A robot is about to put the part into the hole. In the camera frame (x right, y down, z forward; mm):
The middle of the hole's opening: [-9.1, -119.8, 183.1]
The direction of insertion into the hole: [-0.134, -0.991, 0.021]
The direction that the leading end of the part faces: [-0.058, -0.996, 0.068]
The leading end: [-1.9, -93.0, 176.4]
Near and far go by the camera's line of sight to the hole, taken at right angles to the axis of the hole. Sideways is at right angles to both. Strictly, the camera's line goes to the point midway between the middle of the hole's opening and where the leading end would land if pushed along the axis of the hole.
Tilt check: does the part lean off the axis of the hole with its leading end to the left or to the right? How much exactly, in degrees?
Right, 4°

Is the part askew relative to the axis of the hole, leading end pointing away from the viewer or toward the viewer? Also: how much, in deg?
Away, 3°

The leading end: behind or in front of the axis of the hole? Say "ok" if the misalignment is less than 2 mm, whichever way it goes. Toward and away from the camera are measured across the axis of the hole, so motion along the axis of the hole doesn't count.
In front

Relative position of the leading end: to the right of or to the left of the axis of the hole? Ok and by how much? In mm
Right, 3.9 mm
